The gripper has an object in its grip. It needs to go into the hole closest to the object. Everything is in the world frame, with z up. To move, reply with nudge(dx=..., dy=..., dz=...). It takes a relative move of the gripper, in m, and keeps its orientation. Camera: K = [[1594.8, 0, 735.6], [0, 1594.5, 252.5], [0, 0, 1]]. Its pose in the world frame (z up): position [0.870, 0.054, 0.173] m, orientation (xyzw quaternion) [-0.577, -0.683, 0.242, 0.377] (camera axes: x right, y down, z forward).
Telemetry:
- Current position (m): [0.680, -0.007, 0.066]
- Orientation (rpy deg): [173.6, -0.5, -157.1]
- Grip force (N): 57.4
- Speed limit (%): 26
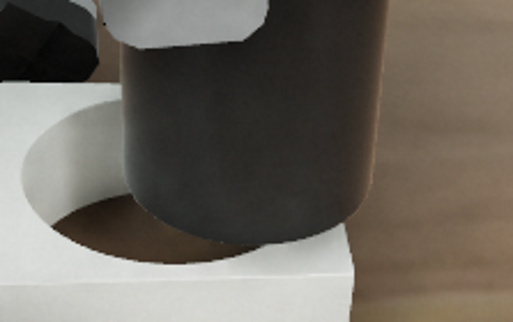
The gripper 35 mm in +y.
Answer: nudge(dx=0.000, dy=0.035, dz=0.000)
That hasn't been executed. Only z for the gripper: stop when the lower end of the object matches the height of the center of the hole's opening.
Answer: nudge(dx=0.000, dy=0.000, dz=-0.001)
